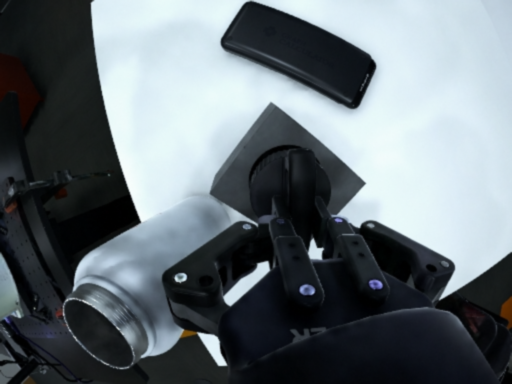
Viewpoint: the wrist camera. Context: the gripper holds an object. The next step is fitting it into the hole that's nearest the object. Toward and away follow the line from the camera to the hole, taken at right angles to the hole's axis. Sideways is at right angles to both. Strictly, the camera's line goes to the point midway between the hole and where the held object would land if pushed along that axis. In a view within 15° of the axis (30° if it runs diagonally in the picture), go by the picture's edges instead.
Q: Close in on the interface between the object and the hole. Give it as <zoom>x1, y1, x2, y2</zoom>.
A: <zoom>220, 110, 370, 260</zoom>
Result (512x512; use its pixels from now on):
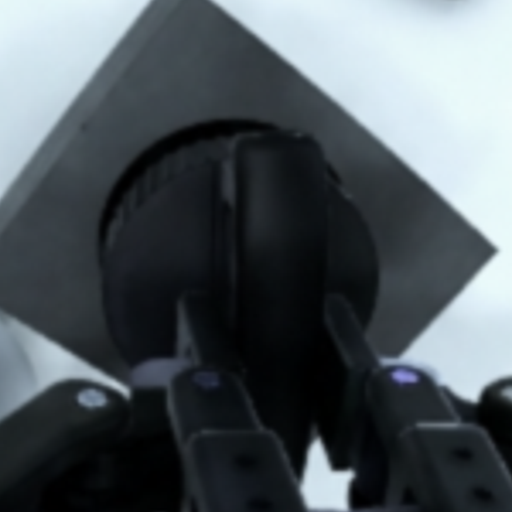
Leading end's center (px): [232, 258]
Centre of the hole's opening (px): [227, 245]
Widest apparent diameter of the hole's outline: 257 px
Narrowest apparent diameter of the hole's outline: 233 px
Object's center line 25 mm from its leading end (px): [245, 299]
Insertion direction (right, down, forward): [-0.04, -0.44, 0.90]
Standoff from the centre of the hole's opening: 11 mm
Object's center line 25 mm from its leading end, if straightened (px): [248, 302]
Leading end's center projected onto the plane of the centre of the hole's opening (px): [226, 243]
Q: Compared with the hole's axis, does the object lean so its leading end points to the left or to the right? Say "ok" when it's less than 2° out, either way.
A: ok
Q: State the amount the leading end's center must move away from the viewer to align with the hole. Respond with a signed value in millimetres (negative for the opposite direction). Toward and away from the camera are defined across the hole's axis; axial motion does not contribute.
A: +1
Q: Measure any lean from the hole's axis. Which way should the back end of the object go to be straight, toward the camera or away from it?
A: Away from the camera, by 2°.
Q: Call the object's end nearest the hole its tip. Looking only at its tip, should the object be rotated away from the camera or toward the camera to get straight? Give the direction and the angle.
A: Toward the camera, 2°
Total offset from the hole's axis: 1 mm
